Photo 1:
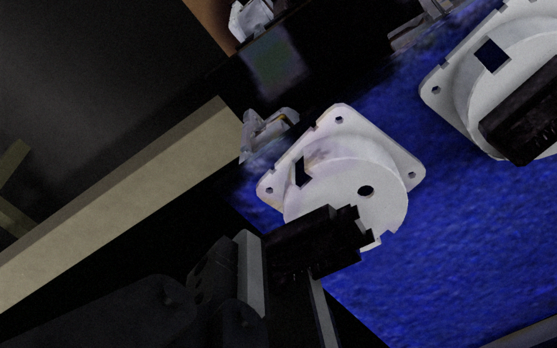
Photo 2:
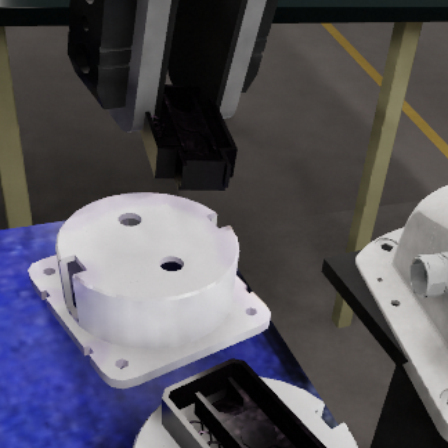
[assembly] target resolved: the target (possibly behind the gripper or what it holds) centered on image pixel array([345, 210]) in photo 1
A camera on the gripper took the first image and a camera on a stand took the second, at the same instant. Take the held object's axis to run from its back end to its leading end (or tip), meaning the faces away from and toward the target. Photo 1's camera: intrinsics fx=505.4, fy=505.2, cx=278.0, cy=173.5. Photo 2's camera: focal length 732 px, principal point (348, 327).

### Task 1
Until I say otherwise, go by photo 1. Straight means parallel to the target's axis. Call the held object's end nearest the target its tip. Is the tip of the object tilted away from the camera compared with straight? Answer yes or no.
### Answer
yes

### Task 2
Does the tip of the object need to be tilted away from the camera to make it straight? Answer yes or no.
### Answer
no

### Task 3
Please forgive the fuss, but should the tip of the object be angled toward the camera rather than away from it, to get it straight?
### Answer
Yes

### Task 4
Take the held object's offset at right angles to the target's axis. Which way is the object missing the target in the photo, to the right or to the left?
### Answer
It's missing it to the left.

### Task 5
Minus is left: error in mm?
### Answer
-12.8 mm

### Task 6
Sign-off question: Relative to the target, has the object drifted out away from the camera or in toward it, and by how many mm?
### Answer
In toward the camera, 5.1 mm
